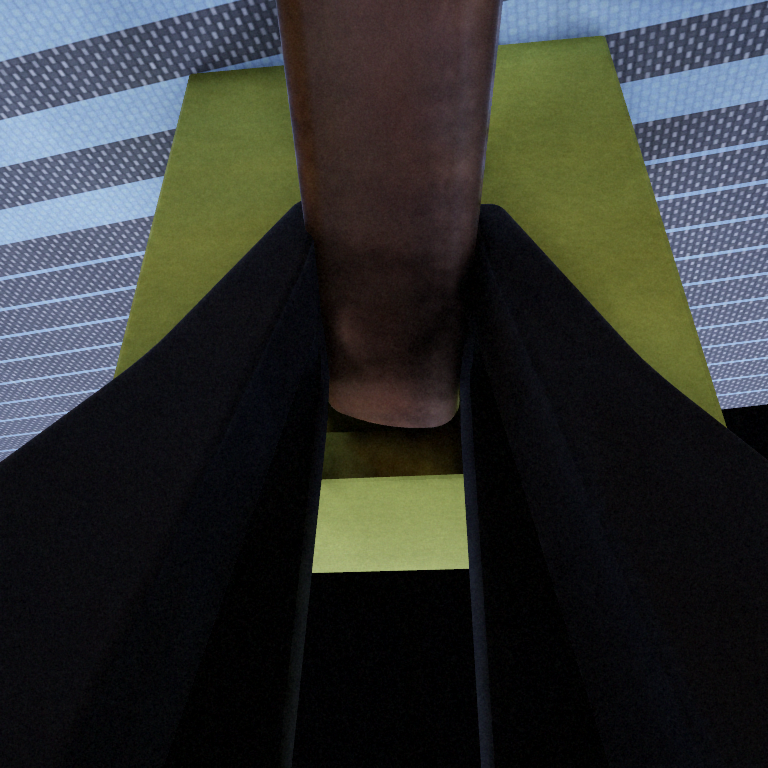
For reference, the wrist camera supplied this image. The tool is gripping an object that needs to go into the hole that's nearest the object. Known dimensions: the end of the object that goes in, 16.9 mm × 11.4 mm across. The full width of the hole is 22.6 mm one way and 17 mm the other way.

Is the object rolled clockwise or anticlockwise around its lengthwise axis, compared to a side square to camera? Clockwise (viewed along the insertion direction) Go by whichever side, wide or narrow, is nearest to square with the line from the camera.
Clockwise
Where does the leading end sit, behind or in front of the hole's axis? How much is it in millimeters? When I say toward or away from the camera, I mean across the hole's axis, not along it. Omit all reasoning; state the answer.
4 mm in front
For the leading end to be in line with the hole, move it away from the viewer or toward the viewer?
Away
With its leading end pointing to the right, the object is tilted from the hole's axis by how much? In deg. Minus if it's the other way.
-5
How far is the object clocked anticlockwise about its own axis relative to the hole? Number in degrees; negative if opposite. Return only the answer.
-11
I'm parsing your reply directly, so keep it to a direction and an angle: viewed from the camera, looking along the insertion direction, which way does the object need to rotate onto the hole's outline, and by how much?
counterclockwise 11°
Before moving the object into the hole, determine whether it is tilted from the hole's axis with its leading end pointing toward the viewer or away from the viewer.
Toward
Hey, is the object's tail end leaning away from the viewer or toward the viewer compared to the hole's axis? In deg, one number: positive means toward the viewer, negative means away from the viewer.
-5
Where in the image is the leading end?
(393, 397)
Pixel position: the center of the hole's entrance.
(376, 376)
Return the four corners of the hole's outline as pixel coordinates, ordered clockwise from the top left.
(301, 331), (453, 322), (461, 427), (292, 435)
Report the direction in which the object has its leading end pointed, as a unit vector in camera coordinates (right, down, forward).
[0.02, 0.59, 0.81]
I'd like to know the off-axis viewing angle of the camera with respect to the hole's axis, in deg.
32
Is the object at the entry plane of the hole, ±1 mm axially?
Yes
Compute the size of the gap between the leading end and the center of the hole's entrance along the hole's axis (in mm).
1
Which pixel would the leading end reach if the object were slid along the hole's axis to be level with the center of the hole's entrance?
(393, 399)
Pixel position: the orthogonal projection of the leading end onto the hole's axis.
(375, 373)
